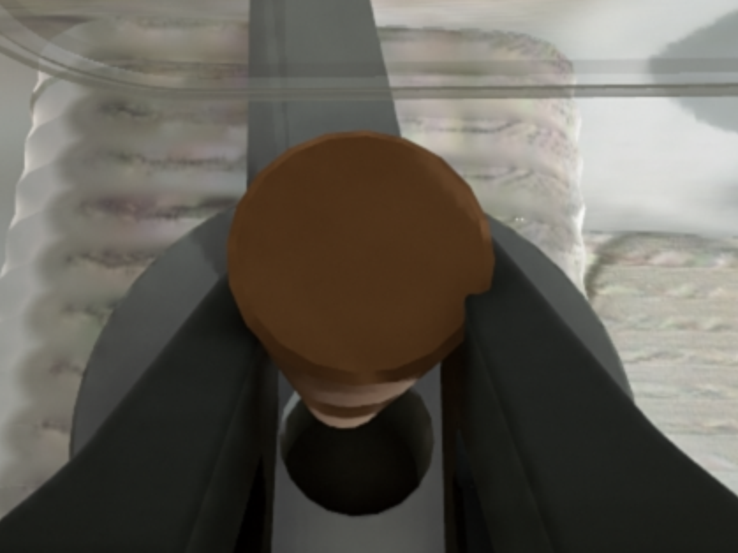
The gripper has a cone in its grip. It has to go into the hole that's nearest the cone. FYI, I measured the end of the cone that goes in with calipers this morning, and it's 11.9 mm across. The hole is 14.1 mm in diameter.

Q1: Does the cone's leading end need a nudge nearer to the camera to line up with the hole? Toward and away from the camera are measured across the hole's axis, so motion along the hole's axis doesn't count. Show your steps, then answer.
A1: Leading end at (343, 388), hole at (356, 436)
Gap along the axis ≈ 0.7 mm
Pushed straight in, it lands at (343, 390)
Its miss has a component of 43.9 px further from the camera
Scale that way ≈ 10.66 px/mm
Offset = 43.9 / 10.66 = 4.1 mm
Final answer: yes
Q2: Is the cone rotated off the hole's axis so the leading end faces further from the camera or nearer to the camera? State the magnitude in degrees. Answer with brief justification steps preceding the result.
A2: If it were straight, the cone would be seen about 16° from end-on
It's seen about 13° from end-on
Its back end leans 16 - 13 = 3° nearer to the camera, so its leading end points further from the camera
Final answer: further, 3°
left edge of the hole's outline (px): (279, 426)
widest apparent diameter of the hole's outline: 156 px
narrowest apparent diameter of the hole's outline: 152 px
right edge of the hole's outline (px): (434, 446)
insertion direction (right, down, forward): [-0.01, 0.46, 0.89]
